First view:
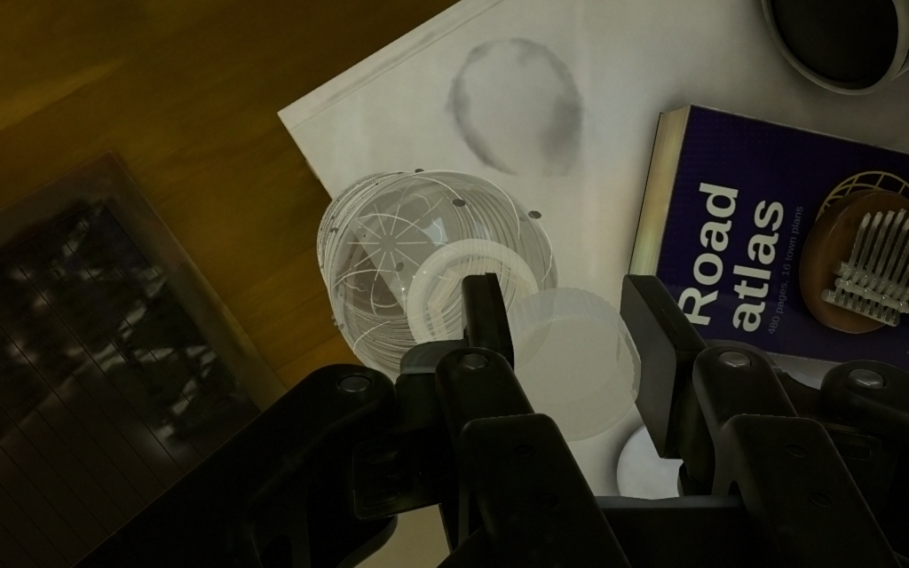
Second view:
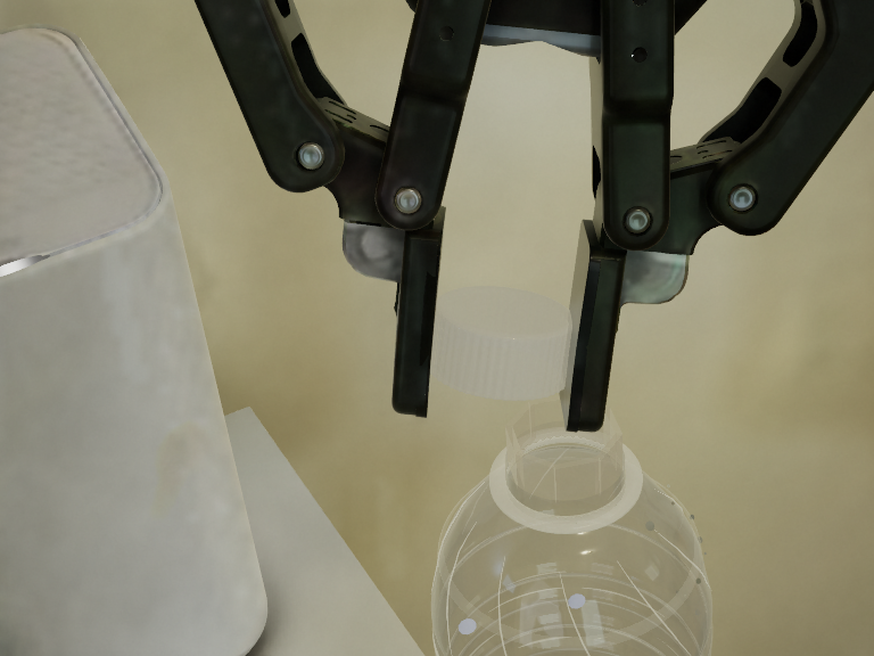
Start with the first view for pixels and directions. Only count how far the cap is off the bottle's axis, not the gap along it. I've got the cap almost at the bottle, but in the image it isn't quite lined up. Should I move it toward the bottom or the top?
top
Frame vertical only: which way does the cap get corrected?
Toward the top
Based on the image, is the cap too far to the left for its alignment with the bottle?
No
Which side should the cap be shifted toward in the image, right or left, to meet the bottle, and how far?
Left, 12.9 mm
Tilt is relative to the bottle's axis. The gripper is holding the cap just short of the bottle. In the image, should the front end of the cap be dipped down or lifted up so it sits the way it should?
down
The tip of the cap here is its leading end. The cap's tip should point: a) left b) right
a
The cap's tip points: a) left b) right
b
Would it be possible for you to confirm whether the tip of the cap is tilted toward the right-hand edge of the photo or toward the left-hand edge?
It is tilted toward the right-hand edge.
